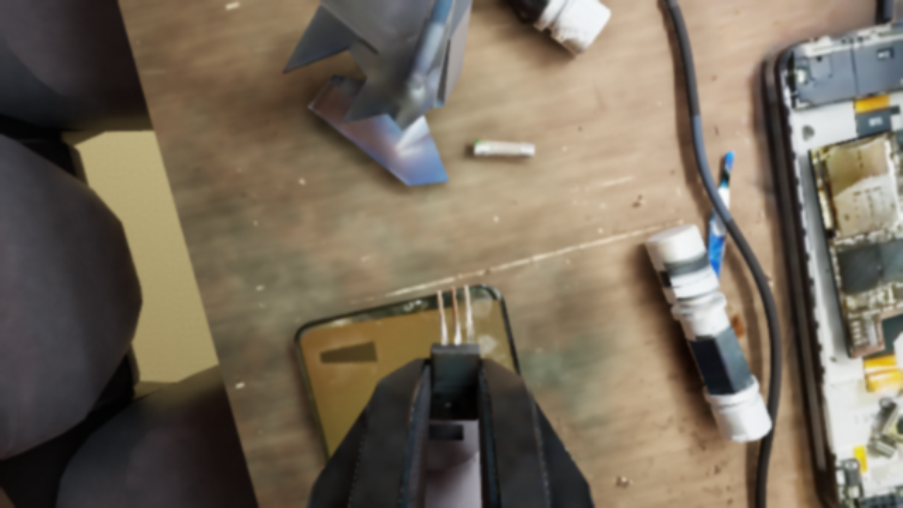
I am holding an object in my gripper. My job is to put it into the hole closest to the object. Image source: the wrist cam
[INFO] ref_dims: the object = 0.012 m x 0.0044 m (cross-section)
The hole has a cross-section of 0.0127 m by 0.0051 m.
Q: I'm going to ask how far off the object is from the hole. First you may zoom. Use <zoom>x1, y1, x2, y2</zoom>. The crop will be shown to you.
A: <zoom>310, 238, 580, 508</zoom>
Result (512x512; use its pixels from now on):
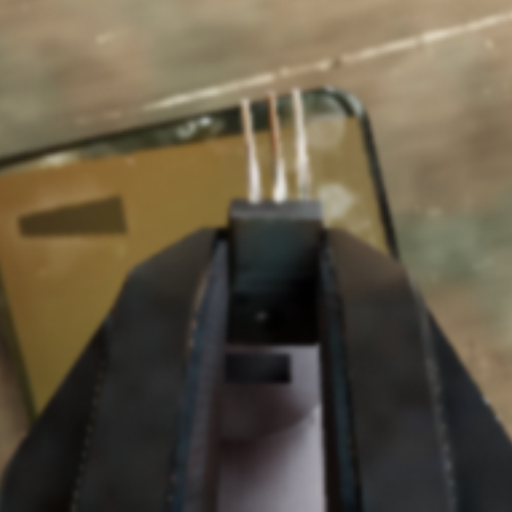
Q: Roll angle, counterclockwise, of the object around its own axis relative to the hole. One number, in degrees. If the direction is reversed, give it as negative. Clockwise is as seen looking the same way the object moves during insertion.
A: -2
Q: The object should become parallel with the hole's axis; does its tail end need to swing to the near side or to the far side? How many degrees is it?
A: near side, 6°
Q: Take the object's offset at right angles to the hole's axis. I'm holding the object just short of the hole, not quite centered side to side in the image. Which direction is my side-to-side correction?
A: Leftward.
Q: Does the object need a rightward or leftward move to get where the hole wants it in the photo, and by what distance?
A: Leftward, 3.6 mm
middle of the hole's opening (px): [239, 367]
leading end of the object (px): [269, 334]
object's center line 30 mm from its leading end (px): [270, 105]
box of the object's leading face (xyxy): [219, 322, 317, 346]
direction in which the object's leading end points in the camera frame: [-0.01, 0.94, 0.34]
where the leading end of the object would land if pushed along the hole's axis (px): [268, 366]
